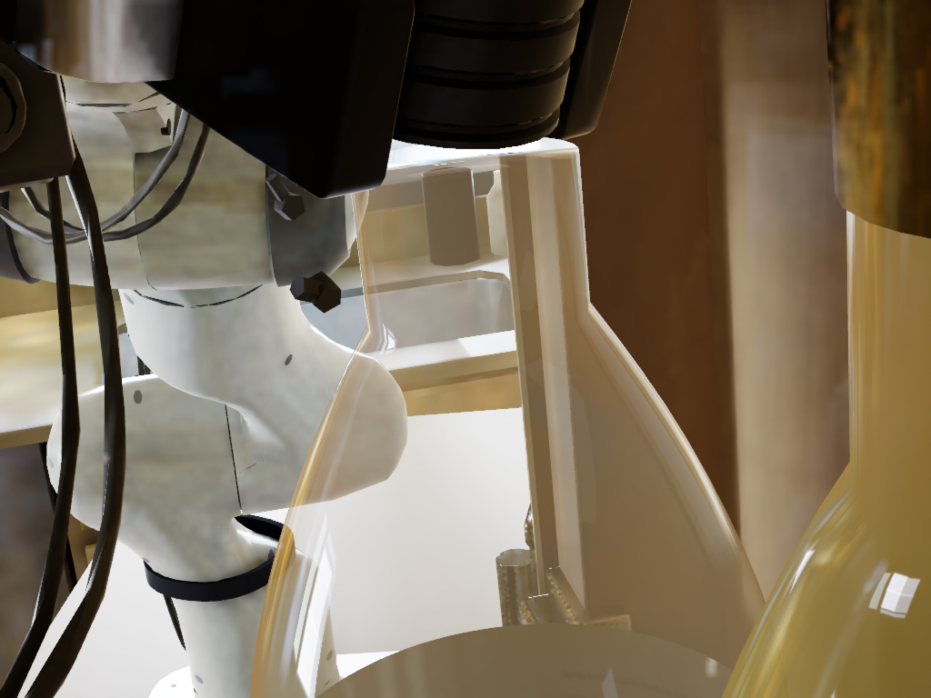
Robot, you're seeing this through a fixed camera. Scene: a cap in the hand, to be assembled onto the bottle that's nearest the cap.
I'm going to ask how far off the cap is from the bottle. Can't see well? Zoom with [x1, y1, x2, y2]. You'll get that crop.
[270, 0, 740, 470]
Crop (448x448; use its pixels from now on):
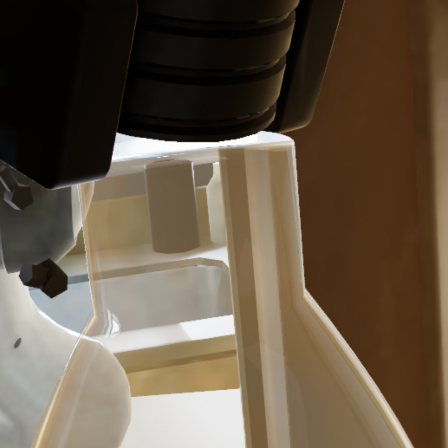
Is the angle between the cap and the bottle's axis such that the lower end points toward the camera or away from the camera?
away
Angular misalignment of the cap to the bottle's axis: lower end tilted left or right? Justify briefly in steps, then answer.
Lower end at (146, 90)
10 mm back along its center line: (160, 5)
If it were straight, that would be at (137, 1)
The difference has a component of 22.9 px right
At about 9.03 px/mm, that's 22.9 / 9.03 = 2.5 mm
Its upper end leans asin(2.5 / 10) = 14° that way, so its lower end points left
So: left
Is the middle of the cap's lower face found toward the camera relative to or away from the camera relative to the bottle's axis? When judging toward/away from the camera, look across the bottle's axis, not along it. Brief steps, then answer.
Lower end at (146, 90), bottle at (184, 152)
Gap along the axis ≈ 7.1 mm
Pushed straight on, it lands at (153, 152)
Its miss has a component of 3.3 px away from the camera
Scale that way ≈ 1.71 px/mm
Offset = 3.3 / 1.71 = 1.9 mm
So: away
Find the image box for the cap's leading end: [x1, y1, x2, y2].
[15, 44, 274, 144]
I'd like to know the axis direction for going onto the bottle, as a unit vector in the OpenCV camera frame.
[0.10, 0.94, 0.32]
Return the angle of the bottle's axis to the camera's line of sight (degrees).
79°
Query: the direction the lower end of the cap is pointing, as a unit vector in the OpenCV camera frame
[-0.17, 0.86, 0.49]
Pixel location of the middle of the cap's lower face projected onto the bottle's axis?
(178, 90)
